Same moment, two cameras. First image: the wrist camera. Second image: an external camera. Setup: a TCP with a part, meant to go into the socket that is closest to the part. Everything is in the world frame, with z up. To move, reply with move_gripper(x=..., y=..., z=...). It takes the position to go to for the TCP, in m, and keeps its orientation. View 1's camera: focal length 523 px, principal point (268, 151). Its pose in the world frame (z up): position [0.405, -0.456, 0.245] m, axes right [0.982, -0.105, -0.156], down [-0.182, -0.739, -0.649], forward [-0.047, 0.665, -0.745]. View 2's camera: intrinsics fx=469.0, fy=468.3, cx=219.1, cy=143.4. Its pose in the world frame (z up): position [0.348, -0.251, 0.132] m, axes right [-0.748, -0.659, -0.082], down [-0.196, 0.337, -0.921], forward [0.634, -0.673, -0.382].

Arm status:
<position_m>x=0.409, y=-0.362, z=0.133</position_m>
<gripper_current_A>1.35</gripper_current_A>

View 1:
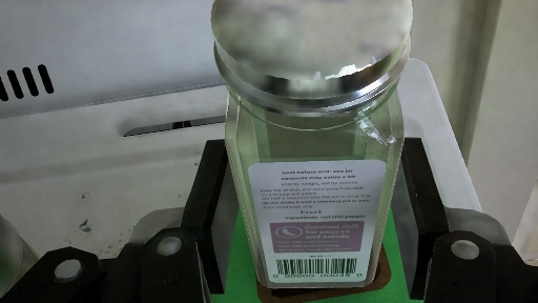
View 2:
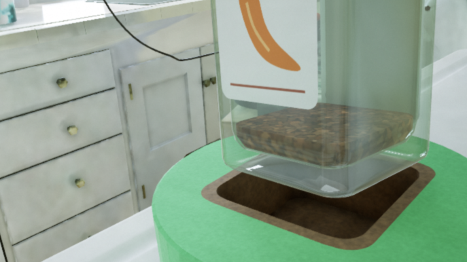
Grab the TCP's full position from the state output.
x=0.409, y=-0.362, z=0.133
